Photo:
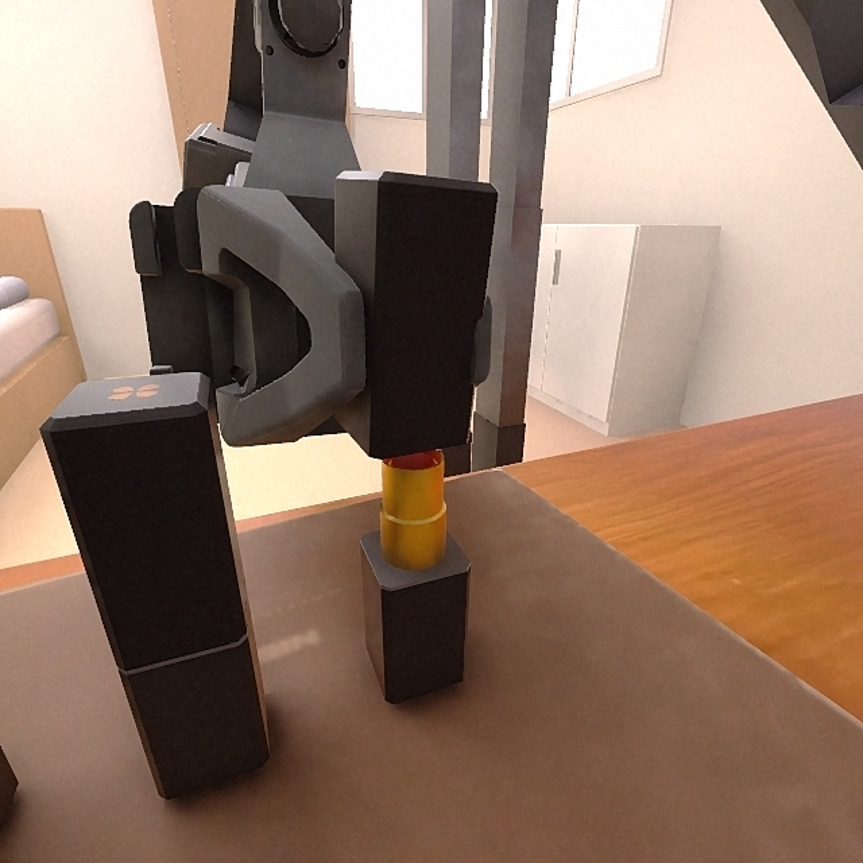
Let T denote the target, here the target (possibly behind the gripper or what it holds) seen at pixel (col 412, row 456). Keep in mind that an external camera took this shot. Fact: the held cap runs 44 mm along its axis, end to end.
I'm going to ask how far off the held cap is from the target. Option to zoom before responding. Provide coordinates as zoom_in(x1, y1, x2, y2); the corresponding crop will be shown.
zoom_in(190, 110, 580, 500)
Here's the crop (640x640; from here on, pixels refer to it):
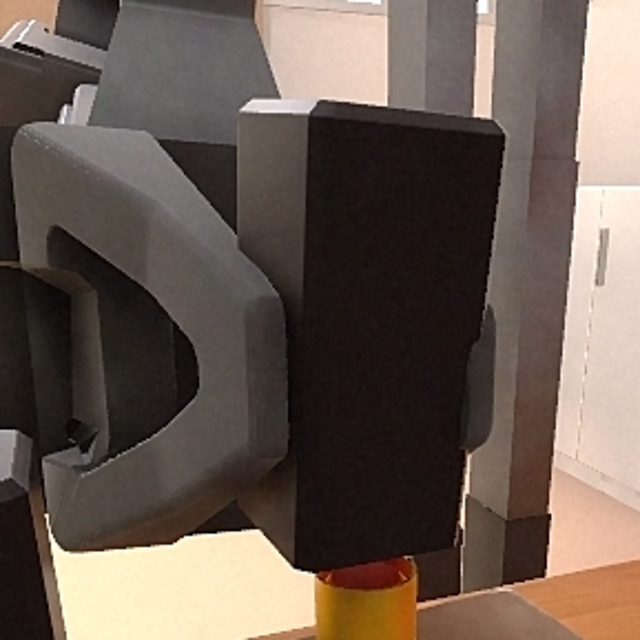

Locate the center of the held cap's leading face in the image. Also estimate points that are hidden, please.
[345, 522]

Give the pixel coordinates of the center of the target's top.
[365, 568]

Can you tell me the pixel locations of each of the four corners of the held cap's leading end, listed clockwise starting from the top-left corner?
[232, 500], [380, 480], [466, 545], [299, 576]

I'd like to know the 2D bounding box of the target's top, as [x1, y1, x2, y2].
[313, 547, 416, 591]

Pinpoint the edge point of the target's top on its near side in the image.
[366, 592]

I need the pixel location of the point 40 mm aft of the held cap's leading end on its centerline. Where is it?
[368, 153]

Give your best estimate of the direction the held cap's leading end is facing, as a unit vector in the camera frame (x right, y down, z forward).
[-0.08, 0.90, 0.42]

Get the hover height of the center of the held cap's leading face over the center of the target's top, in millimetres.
8.0 mm

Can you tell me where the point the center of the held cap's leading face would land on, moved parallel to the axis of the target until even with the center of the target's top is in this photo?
[346, 582]

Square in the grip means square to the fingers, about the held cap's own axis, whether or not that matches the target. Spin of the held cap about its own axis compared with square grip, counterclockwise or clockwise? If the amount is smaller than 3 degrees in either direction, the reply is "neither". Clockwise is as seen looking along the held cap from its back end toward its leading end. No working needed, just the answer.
counterclockwise

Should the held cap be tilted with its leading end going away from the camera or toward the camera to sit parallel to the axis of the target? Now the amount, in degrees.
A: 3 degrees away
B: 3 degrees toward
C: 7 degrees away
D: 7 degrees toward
B

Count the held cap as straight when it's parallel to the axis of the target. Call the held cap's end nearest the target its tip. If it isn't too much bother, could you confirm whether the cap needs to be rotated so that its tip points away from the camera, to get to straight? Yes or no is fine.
No

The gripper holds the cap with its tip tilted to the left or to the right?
The tip is tilted to the left.

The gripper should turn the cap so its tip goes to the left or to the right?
So the tip goes to the right.

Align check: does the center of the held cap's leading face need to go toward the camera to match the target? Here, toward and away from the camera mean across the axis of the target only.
no

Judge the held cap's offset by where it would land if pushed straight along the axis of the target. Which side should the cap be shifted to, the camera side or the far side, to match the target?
The far side, 3.8 mm.

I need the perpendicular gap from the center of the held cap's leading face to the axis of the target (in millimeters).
4.5 mm
